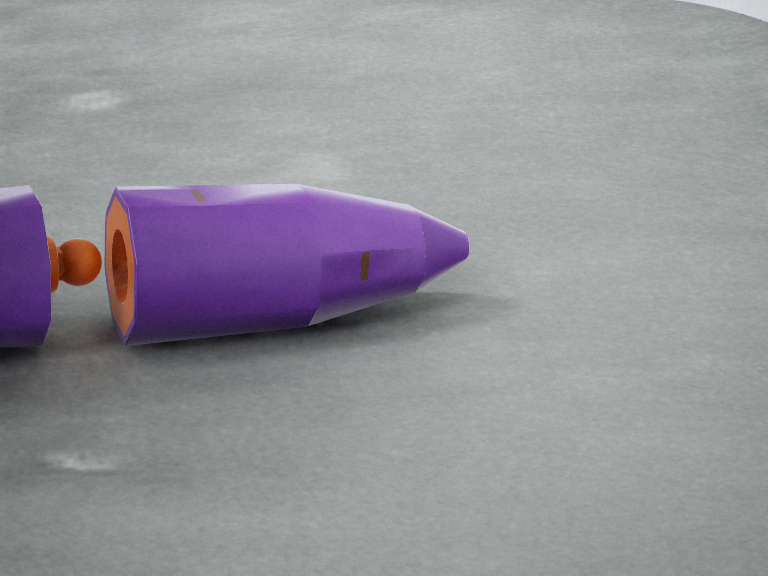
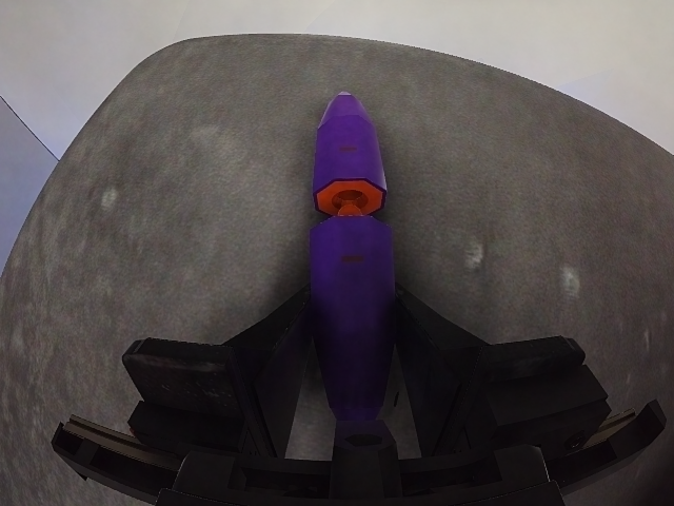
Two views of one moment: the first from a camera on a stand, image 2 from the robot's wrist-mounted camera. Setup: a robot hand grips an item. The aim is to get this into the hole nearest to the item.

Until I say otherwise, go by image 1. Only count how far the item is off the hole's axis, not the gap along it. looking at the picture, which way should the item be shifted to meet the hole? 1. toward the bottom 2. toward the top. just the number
1
